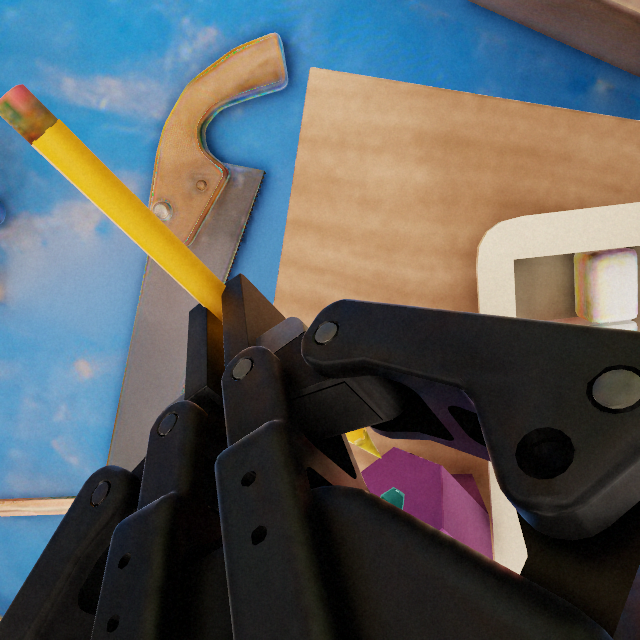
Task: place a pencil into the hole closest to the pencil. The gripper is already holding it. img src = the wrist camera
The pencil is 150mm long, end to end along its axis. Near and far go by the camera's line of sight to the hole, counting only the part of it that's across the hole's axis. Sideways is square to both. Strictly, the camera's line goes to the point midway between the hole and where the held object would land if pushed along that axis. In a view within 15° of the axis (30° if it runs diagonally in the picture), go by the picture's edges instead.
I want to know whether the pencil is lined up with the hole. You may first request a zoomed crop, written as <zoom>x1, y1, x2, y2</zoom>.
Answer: <zoom>300, 430, 440, 570</zoom>
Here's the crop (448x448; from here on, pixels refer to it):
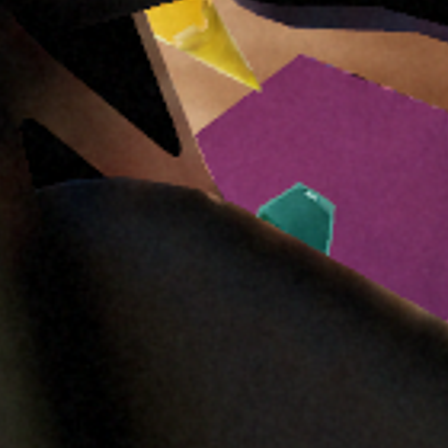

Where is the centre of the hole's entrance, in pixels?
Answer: (292, 231)

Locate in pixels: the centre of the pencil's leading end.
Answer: (259, 89)

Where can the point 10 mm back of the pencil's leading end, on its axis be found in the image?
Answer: (213, 44)

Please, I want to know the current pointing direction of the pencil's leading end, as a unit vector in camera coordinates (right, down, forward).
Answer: [0.57, 0.63, 0.53]

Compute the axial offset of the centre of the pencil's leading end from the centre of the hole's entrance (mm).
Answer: 16

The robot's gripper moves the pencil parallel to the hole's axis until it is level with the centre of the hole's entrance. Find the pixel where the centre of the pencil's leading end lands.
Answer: (325, 151)

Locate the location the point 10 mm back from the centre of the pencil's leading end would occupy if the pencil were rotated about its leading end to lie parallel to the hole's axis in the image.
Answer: (214, 47)

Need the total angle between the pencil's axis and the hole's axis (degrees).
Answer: 2
